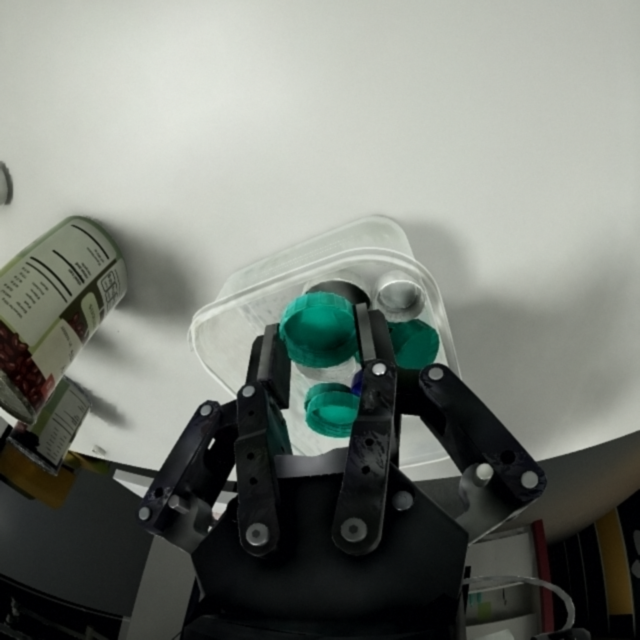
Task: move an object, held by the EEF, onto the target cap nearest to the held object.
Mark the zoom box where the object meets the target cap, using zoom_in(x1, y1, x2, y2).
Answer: zoom_in(250, 250, 410, 410)
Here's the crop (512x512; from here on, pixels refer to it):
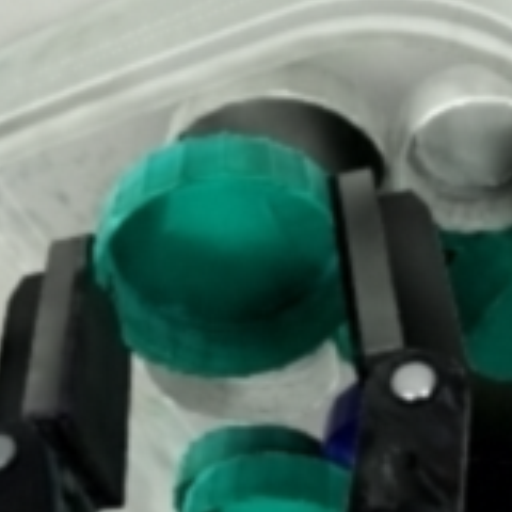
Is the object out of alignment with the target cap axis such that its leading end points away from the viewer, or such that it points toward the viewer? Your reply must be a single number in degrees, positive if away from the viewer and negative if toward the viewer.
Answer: 2
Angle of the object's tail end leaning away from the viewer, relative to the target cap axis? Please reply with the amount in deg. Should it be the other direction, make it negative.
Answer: -2
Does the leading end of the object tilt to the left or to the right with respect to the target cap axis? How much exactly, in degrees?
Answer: left, 6°
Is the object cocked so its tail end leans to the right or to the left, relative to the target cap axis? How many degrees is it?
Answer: right, 6°
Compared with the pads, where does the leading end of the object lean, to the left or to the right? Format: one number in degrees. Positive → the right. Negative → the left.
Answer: 0
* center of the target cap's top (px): [276, 195]
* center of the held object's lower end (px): [225, 234]
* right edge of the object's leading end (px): [351, 241]
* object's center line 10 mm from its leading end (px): [226, 277]
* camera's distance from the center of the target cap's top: 16.6 cm
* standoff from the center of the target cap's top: 10.5 mm
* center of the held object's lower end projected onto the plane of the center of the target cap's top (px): [232, 192]
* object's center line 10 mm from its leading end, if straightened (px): [218, 278]
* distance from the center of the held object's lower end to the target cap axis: 7.3 mm
